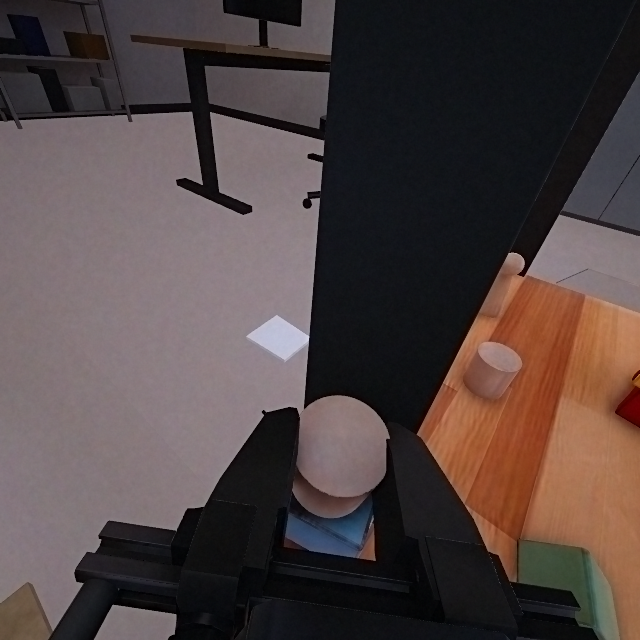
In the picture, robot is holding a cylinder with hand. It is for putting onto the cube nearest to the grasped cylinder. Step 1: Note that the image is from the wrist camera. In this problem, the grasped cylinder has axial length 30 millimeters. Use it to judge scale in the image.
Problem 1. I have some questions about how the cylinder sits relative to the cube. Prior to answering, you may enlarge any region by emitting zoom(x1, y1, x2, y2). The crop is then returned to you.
zoom(210, 340, 440, 570)
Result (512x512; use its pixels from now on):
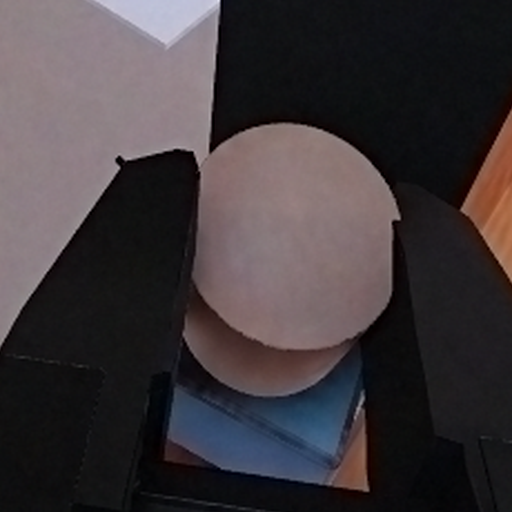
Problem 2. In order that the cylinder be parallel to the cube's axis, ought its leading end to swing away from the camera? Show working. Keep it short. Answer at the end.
Leading end at (266, 292)
20 mm back along its center line: (283, 250)
If it were straight, that would be at (279, 226)
The difference has a component of 21.1 px toward the camera
At about 6.52 px/mm, that's 21.1 / 6.52 = 3.2 mm
Its tail end leans asin(3.2 / 20) = 9° that way, so its leading end points away from the camera
Answer: no
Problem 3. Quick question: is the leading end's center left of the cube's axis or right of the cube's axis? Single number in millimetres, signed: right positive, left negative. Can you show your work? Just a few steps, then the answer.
Leading end at (266, 292), cube at (282, 330)
Gap along the axis ≈ 10.3 mm
Pushed straight on, it lands at (260, 320)
Its miss has a component of 24.5 px left
Scale that way ≈ 5.98 px/mm
Offset = 24.5 / 5.98 = 4.1 mm
Answer: -4.1
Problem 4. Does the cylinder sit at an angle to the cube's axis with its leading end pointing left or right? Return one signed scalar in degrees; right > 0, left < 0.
-4
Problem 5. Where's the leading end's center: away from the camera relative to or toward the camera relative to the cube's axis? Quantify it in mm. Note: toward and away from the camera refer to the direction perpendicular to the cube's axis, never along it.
0.4 mm away
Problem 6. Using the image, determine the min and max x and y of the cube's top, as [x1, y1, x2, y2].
[160, 220, 392, 472]
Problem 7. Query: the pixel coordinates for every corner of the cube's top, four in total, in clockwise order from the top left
(238, 220), (392, 290), (340, 472), (160, 374)
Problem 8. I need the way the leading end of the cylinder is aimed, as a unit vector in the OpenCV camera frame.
[-0.10, 0.65, 0.76]
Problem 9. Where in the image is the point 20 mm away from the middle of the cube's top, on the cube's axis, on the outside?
(297, 272)
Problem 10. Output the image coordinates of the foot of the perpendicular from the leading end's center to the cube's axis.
(290, 302)
